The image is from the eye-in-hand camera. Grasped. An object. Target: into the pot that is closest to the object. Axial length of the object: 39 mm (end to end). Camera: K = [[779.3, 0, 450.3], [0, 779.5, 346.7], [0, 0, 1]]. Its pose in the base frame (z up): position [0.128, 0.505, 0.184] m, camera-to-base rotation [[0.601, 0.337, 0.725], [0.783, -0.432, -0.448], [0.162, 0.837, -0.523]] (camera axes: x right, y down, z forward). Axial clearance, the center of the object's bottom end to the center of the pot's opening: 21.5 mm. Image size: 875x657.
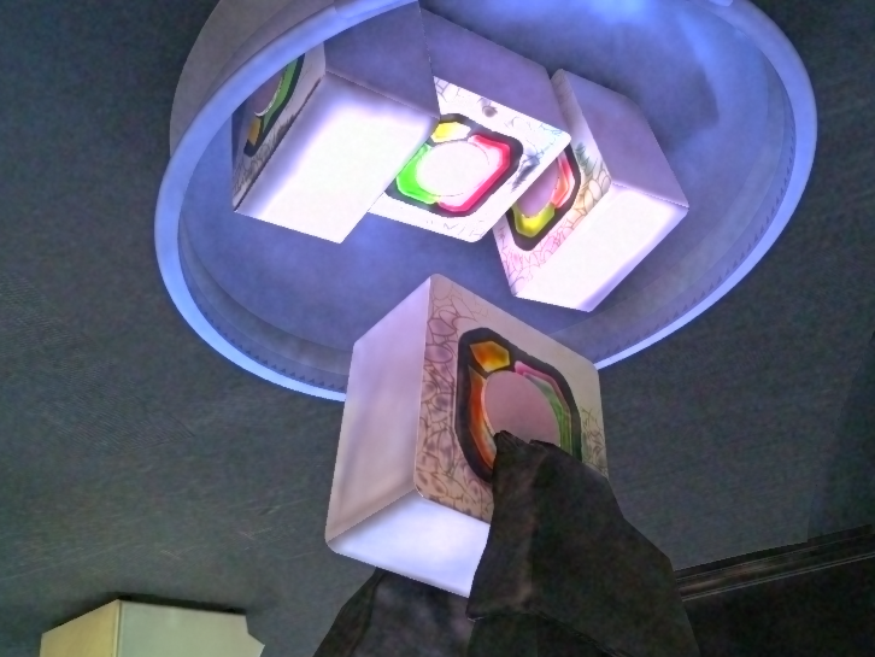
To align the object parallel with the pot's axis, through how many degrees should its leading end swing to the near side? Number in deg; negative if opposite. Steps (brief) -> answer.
If it were straight, the object would be seen about 59° from end-on
It's seen about 51° from end-on
Its rear end leans 59 - 51 = 8° to the near side, so its leading end points to the far side
=> 8
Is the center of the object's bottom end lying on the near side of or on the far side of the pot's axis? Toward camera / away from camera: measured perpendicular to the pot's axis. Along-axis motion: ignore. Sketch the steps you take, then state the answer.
Leading end at (477, 350), pot at (490, 254)
Gap along the axis ≈ 21.5 mm
Pushed straight in, it lands at (457, 255)
Its miss has a component of 7.1 px to the near side
Scale that way ≈ 3.25 px/mm
Offset = 7.1 / 3.25 = 2.2 mm
=> Near side
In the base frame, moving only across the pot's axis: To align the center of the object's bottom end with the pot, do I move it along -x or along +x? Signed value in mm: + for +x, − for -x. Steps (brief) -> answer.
Move right ≈ 6.3 mm, along [0.47, 0.88, 0.00]
Move to the far side ≈ 2.2 mm, along [0.88, -0.47, 0.00]
x: 6.3 × 0.47 + 2.2 × 0.88 = 4.9 mm
=> 4.9
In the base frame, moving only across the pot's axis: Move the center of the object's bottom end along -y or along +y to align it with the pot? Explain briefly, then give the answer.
Move right ≈ 6.3 mm, along [0.47, 0.88, 0.00]
Move to the far side ≈ 2.2 mm, along [0.88, -0.47, 0.00]
y: 6.3 × 0.88 + 2.2 × -0.47 = 4.5 mm
=> +y
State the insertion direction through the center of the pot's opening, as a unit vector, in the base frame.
[0.00, 0.00, -1.00]
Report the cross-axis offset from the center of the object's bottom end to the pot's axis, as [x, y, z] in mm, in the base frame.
[4.9, 4.5, 0.0]
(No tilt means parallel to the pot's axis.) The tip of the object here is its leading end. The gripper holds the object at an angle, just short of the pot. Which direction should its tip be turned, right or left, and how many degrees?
Left, 10 degrees
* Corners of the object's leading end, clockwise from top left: (355, 336), (431, 268), (597, 364), (514, 416)
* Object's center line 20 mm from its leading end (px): (475, 449)
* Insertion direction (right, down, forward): [-0.16, -0.84, 0.52]
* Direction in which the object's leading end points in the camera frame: [0.04, -0.78, 0.63]
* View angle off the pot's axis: 52°
